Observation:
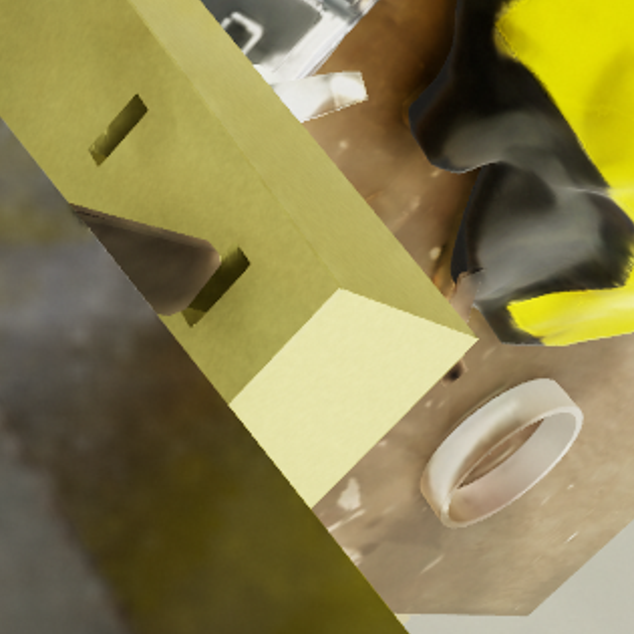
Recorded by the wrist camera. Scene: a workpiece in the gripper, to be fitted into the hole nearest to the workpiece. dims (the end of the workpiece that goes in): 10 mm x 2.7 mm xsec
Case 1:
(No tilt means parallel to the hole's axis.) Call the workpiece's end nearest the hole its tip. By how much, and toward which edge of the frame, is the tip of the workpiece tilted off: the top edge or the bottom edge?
4° toward the top edge

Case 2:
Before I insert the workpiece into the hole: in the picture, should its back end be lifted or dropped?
Lifted

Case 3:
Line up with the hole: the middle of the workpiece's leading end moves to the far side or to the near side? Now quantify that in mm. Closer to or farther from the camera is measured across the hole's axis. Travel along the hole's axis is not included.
Far side, 0.6 mm

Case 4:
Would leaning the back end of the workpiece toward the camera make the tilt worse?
Yes

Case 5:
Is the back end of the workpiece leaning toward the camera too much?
Yes

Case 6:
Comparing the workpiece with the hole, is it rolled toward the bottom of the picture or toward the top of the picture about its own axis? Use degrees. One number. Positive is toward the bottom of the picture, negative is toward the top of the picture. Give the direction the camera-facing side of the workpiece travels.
-5

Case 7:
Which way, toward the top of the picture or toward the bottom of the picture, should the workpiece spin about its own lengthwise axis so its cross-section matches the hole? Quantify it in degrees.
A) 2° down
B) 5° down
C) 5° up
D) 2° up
B

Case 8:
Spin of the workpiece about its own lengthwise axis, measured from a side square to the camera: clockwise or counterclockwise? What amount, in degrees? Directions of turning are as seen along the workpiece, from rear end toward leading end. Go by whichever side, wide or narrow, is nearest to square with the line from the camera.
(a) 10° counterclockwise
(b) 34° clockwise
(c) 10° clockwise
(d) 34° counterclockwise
b
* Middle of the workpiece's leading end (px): [198, 280]
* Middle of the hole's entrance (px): [213, 284]
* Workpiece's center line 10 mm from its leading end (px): [151, 272]
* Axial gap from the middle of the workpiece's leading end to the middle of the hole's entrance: 3.7 mm
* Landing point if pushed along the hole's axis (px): [216, 286]
